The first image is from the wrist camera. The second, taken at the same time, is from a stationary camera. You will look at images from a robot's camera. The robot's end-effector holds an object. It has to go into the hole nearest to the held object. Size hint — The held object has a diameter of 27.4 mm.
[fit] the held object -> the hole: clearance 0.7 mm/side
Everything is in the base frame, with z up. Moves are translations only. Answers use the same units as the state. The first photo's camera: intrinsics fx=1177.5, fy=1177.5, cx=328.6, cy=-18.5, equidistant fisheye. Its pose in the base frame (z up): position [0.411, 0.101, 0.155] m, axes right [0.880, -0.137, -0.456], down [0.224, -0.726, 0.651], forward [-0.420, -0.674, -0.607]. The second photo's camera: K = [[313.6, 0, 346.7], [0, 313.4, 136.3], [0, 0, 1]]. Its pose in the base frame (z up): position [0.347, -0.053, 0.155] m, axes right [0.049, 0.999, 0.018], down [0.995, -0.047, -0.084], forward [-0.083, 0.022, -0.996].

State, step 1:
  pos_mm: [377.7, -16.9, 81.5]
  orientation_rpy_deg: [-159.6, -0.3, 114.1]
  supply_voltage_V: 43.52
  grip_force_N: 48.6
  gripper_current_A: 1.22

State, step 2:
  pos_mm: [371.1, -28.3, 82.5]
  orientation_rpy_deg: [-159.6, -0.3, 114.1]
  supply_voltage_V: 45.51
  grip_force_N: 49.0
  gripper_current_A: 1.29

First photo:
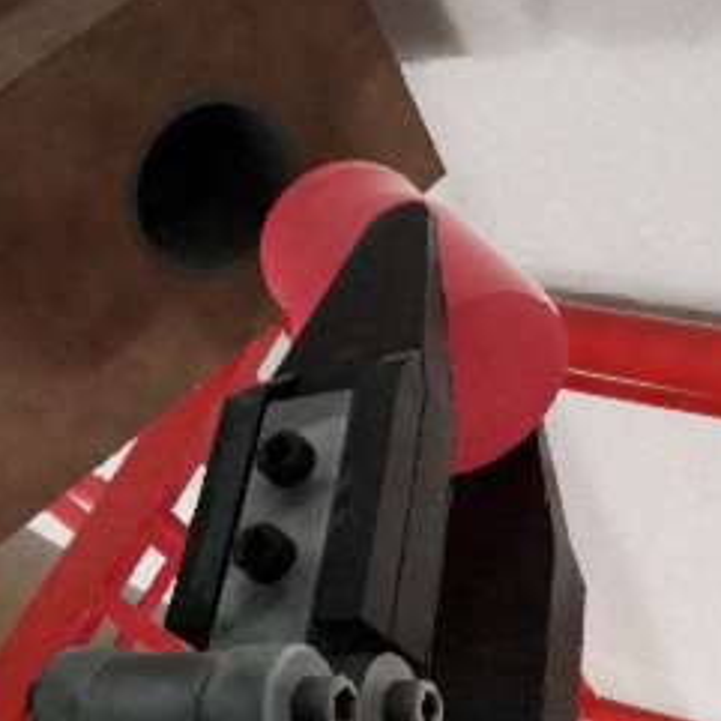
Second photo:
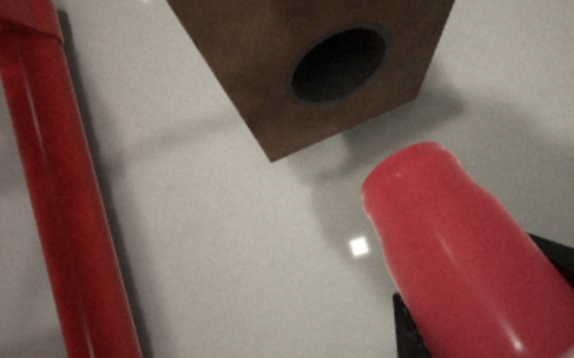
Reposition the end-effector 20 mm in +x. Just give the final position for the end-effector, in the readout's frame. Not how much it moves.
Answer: [391.1, -28.3, 82.5]

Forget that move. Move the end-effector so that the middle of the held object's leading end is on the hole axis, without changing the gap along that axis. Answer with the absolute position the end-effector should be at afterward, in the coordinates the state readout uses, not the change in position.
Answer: [370.8, -29.0, 84.2]

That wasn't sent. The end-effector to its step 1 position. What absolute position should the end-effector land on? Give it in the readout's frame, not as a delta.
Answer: [377.7, -16.9, 81.5]

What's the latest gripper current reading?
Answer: 1.29 A
